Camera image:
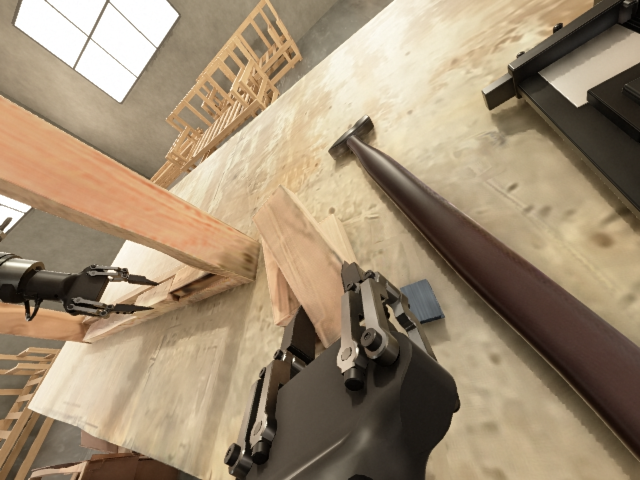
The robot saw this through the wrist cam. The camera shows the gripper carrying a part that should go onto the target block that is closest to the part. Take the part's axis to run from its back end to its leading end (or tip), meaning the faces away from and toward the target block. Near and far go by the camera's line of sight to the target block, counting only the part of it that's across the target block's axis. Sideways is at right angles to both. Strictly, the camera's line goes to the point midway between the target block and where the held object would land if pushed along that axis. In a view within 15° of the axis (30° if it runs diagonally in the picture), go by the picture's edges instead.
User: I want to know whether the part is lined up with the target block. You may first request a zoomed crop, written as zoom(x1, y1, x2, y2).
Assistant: zoom(230, 100, 550, 420)
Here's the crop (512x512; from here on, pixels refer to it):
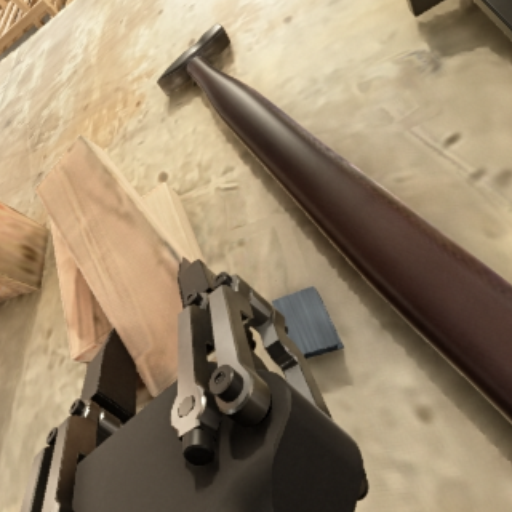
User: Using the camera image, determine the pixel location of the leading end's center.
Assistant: (132, 250)
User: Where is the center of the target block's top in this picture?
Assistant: (164, 273)
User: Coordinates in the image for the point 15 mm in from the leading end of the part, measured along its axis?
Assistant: (118, 245)
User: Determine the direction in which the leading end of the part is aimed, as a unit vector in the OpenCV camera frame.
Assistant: [0.52, 0.24, 0.82]
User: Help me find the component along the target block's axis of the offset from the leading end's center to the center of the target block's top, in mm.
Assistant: 36.3 mm
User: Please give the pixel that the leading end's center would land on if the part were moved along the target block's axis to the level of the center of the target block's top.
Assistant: (163, 270)
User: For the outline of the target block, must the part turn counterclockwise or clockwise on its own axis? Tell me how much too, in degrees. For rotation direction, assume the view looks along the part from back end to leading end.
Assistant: Clockwise, 14°
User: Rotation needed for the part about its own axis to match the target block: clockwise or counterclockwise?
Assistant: Clockwise
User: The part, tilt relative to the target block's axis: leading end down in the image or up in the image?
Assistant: Up
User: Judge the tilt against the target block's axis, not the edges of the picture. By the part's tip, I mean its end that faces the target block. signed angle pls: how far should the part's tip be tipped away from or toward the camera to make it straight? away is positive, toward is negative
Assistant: -12°
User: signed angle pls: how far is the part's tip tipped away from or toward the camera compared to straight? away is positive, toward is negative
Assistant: +12°
